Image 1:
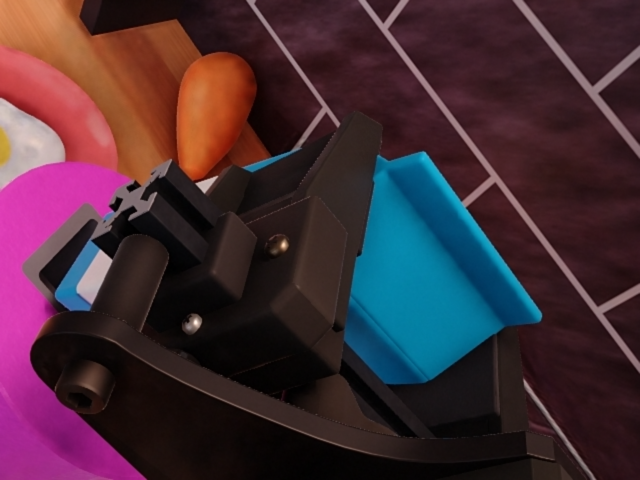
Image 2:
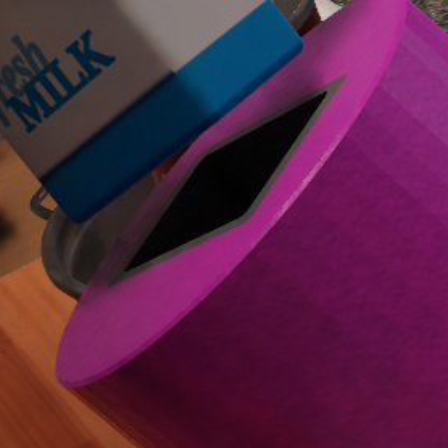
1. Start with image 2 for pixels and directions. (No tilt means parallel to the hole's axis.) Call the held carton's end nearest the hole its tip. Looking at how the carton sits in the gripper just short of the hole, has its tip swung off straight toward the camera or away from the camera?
Its tip has swung 10° toward the camera.
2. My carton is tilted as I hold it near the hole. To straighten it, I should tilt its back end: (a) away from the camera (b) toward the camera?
b
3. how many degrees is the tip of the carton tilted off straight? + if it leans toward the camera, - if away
+10°
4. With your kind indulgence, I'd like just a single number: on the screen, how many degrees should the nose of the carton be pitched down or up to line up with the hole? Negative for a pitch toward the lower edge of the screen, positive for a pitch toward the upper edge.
+10°
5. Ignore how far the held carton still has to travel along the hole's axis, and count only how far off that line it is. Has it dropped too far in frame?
No
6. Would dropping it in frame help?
Yes
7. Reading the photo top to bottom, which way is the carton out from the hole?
Toward the top
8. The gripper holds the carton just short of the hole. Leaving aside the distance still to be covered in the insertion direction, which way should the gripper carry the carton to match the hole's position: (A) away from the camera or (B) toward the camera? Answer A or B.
B
